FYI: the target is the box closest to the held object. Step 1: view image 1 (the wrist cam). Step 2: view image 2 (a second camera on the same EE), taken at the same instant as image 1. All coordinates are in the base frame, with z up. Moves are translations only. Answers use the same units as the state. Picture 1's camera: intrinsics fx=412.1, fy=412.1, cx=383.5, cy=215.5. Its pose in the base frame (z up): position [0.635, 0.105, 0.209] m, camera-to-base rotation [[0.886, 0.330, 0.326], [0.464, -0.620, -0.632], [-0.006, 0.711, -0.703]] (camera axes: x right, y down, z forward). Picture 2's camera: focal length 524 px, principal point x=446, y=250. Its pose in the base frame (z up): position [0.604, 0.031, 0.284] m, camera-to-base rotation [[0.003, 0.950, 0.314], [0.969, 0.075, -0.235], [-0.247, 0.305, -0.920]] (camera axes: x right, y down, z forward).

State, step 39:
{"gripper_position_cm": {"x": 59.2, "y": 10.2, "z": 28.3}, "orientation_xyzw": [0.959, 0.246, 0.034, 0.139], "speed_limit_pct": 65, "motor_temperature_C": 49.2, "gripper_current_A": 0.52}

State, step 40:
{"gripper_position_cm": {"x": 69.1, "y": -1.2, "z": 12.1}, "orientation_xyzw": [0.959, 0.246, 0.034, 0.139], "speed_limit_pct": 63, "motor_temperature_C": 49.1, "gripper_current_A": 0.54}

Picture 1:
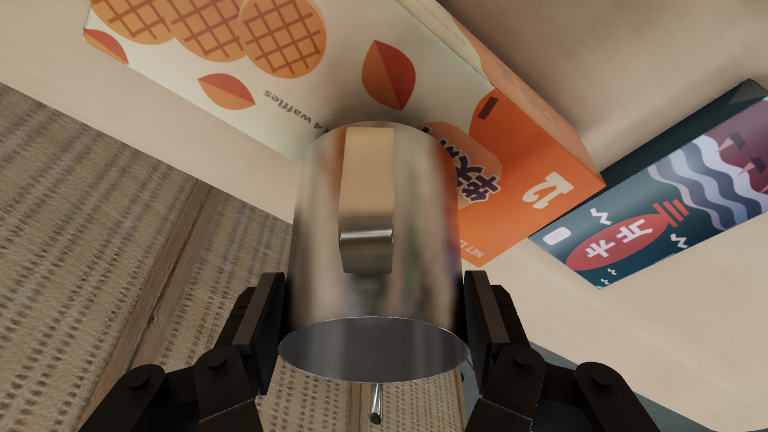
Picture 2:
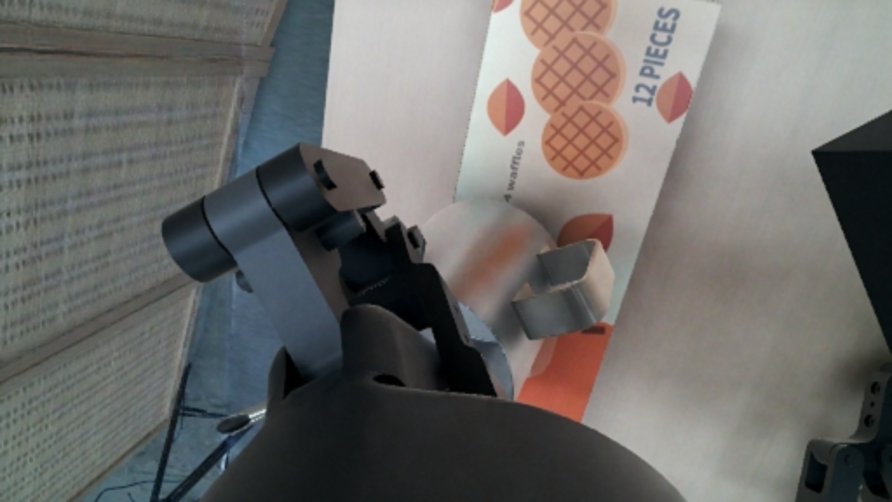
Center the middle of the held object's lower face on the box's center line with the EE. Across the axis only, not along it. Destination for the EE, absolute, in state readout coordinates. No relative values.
{"x": 68.2, "y": 0.9, "z": 12.1}

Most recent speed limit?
63%

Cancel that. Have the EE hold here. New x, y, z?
{"x": 69.1, "y": -1.2, "z": 12.1}
